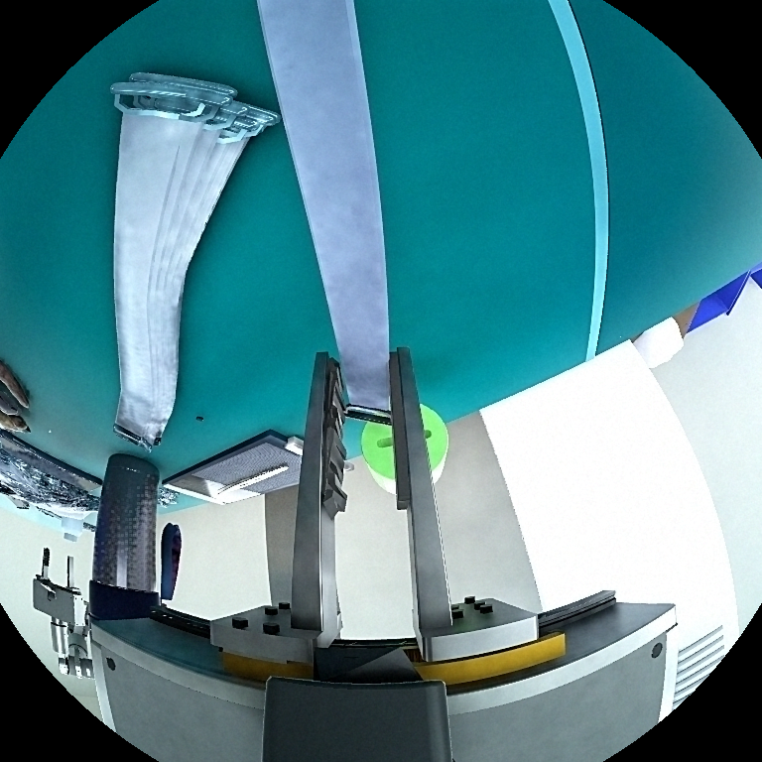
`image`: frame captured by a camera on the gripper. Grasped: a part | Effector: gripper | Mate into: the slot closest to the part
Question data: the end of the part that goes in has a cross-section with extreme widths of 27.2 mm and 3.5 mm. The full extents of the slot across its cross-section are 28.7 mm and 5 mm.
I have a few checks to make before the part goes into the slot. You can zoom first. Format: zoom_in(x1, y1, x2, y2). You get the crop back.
zoom_in(270, 230, 520, 480)
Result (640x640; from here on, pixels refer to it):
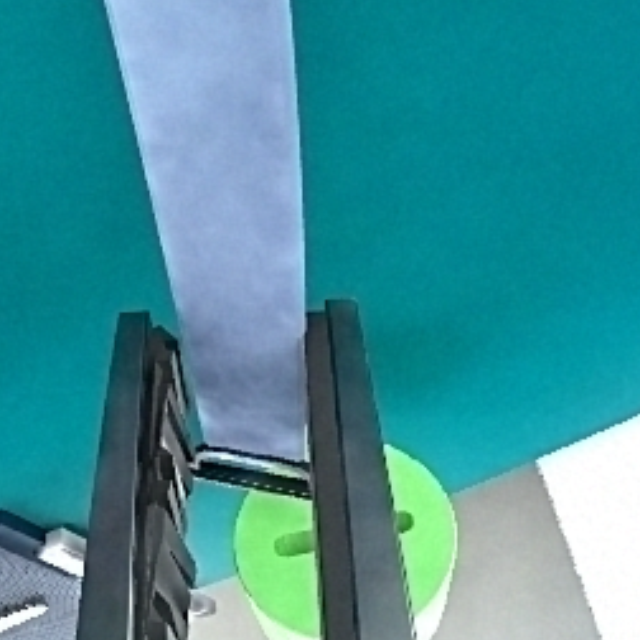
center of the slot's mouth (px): x=343, y=534
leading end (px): x=256, y=487
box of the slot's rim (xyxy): [274, 511, 412, 556]
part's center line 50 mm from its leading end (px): x=211, y=297
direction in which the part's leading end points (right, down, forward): [0.08, 0.56, 0.82]
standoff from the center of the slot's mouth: 24.7 mm
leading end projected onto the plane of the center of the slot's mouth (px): x=274, y=543
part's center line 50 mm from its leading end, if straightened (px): x=197, y=295

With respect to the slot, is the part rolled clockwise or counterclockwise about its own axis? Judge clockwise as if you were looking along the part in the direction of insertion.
clockwise

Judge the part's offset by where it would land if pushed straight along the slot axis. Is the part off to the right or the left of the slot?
It's off to the left.

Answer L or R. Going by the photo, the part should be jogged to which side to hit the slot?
R

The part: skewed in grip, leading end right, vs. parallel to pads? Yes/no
yes

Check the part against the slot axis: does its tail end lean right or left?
right

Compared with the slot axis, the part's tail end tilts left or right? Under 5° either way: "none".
none
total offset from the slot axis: 14.1 mm
